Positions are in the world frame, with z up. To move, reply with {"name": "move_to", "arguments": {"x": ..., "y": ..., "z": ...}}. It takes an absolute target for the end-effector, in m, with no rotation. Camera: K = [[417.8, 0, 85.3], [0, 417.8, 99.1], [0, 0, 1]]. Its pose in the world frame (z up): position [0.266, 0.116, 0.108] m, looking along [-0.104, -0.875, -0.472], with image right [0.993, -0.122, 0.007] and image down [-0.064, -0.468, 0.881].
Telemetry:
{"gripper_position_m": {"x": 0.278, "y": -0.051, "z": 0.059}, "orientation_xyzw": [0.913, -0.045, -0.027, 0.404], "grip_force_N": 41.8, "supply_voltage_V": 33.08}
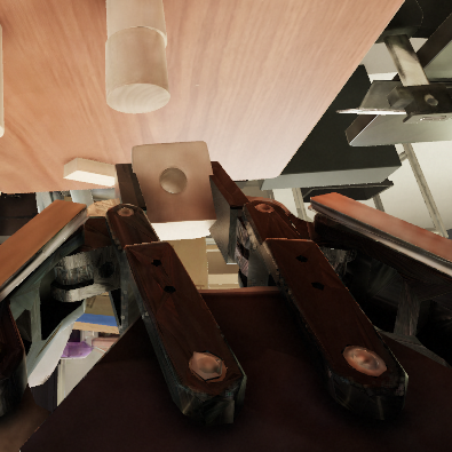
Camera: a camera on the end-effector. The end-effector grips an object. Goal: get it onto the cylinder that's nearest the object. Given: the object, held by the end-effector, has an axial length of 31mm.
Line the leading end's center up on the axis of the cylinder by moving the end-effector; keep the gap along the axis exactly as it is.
{"name": "move_to", "arguments": {"x": 0.268, "y": -0.052, "z": 0.059}}

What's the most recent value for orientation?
[0.913, -0.045, -0.027, 0.404]
